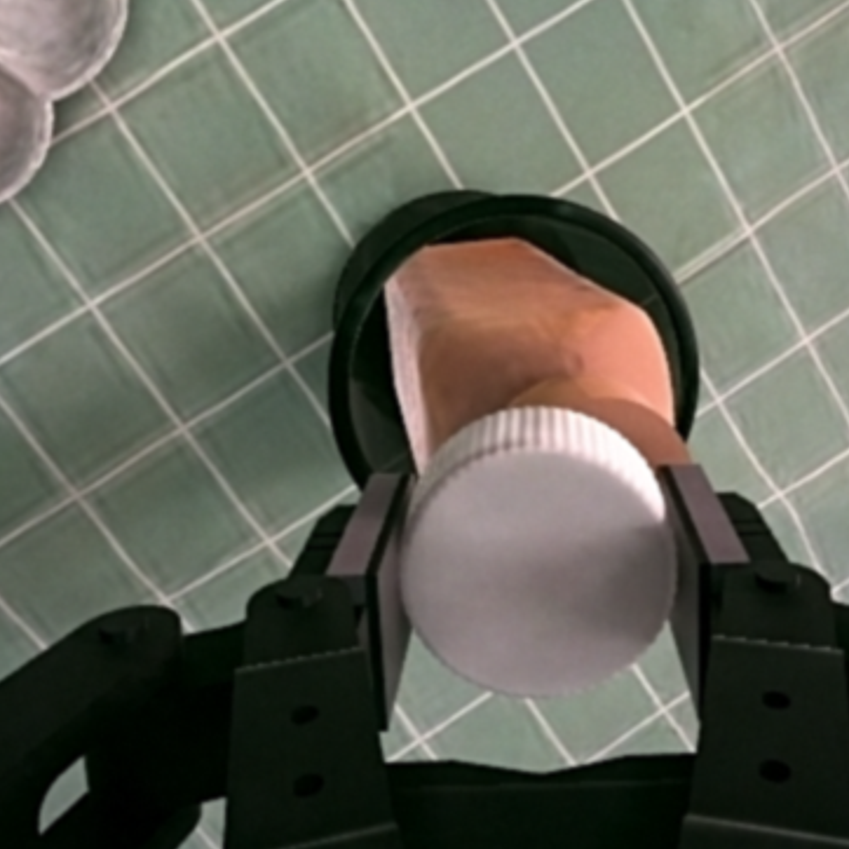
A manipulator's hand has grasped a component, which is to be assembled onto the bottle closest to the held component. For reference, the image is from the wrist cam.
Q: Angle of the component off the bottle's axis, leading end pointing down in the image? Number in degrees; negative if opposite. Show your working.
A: Leading end at (536, 528)
10 mm back along its center line: (537, 558)
If it were straight, that would be at (551, 555)
The difference has a component of 2.3 px down in the image
At about 6.32 px/mm, that's 2.3 / 6.32 = 0.4 mm
Its rear end leans asin(0.4 / 10) = 2° that way, so its leading end points up in the image
=> -2
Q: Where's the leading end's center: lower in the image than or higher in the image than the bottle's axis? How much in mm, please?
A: lower, 1.8 mm
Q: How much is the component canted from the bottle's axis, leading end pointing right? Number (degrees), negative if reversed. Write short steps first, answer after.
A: Leading end at (536, 528)
10 mm back along its center line: (537, 558)
If it were straight, that would be at (551, 555)
The difference has a component of 13.5 px left
At about 6.58 px/mm, that's 13.5 / 6.58 = 2.1 mm
Its rear end leans asin(2.1 / 10) = 12° that way, so its leading end points right
=> 12
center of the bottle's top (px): (597, 497)
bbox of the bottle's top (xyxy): [496, 397, 694, 593]
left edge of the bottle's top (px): (494, 505)
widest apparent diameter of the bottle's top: 209 px
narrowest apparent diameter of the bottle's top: 188 px
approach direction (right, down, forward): [-0.20, -0.16, 0.97]
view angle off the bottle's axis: 27°
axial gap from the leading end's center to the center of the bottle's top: 6.0 mm
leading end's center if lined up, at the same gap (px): (608, 511)
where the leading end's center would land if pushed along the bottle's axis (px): (529, 513)
